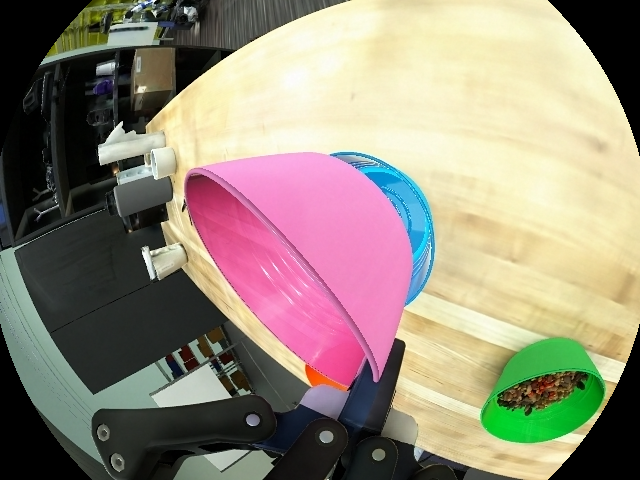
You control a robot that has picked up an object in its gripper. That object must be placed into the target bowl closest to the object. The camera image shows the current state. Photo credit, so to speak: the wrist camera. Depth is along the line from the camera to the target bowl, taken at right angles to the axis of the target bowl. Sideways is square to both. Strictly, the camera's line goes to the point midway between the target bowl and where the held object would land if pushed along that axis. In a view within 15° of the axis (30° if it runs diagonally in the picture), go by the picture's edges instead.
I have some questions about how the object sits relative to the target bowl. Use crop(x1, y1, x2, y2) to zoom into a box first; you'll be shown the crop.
crop(170, 0, 560, 390)
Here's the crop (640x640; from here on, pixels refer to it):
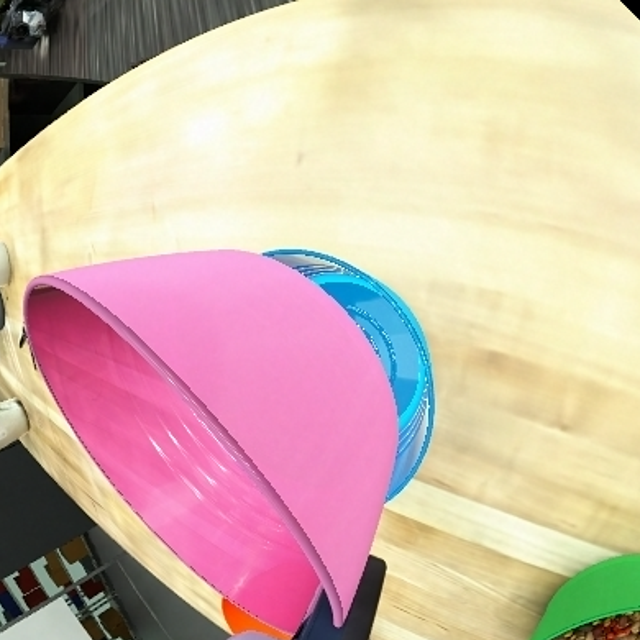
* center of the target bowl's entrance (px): x=293, y=395
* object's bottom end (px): x=264, y=389
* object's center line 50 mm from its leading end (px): x=146, y=491
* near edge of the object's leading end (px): x=366, y=330
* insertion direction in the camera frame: [0.63, -0.34, 0.70]
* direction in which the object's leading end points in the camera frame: [0.65, -0.55, 0.52]
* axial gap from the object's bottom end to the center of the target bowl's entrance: 31 mm
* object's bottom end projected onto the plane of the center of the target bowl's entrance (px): x=312, y=362
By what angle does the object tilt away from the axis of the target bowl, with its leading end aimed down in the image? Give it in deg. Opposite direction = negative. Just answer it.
-9.5
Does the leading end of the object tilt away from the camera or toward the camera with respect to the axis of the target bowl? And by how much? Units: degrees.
toward, 12.8 degrees
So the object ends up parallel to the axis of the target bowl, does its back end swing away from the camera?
no
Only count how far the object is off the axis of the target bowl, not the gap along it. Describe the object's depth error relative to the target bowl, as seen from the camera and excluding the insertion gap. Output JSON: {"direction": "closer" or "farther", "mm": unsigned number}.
{"direction": "closer", "mm": 17}
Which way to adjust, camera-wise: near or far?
Far.
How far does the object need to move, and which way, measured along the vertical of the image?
7 mm toward the bottom
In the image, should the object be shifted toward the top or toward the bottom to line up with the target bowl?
Toward the bottom
